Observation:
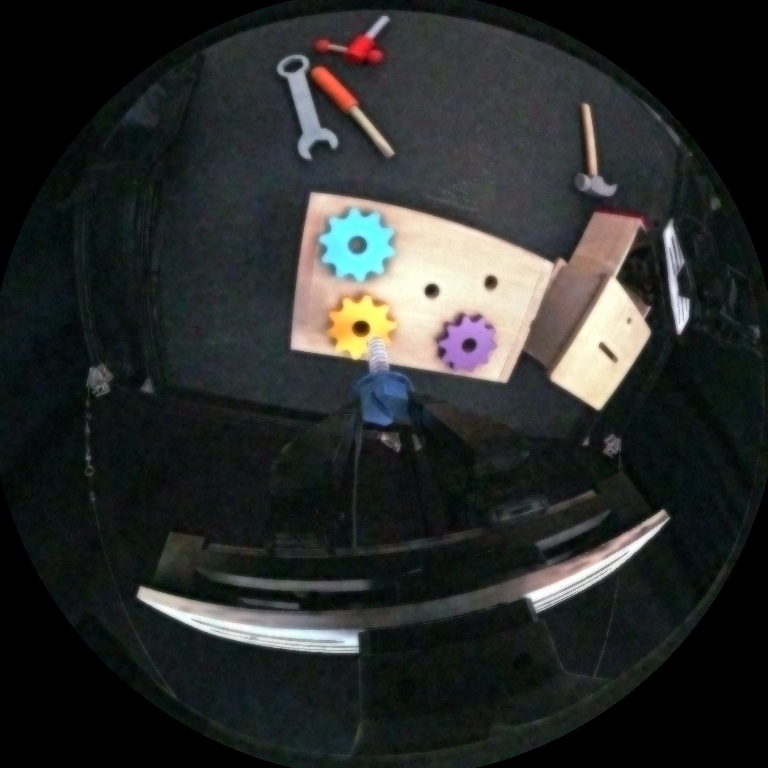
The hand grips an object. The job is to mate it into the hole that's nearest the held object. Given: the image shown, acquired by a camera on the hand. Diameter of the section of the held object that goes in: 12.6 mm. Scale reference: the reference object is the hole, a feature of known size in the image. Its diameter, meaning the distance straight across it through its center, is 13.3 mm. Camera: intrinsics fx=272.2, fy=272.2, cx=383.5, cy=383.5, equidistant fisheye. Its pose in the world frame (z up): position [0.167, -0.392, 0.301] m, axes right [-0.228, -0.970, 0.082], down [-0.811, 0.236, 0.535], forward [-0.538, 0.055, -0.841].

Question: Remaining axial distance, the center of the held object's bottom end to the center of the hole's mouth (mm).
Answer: 24.2 mm

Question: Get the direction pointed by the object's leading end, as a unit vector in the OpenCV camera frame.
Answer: [-0.10, -0.72, 0.69]

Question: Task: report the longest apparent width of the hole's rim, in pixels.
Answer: 18 px

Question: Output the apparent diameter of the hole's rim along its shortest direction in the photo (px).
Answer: 16 px

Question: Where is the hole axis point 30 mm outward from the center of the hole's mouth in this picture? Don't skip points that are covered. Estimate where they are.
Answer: (361, 345)

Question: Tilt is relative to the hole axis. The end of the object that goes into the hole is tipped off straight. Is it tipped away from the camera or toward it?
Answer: toward

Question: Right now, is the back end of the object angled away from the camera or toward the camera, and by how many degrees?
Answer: Away from the camera, 14 degrees

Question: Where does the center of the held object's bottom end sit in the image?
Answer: (374, 342)

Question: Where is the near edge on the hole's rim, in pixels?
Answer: (360, 320)

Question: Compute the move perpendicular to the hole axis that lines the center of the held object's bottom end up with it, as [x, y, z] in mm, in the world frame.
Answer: [2.7, 8.8, 0.0]

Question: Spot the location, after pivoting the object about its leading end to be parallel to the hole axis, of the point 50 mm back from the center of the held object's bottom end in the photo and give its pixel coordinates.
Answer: (380, 380)

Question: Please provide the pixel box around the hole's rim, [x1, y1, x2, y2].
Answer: [352, 320, 369, 337]

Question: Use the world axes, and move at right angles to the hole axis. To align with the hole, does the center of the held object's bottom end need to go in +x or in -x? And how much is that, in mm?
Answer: +x, 2.7 mm

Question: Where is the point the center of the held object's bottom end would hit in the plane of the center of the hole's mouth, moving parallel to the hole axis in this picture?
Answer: (373, 329)

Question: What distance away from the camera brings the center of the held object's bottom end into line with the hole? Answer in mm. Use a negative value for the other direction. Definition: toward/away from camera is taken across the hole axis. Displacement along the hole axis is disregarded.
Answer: -1.1

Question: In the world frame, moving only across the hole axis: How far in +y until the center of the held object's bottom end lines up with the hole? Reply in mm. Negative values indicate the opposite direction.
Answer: 8.8

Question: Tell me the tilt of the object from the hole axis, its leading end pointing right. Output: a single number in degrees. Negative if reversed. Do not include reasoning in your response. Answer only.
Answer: -1

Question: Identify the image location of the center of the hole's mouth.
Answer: (361, 329)
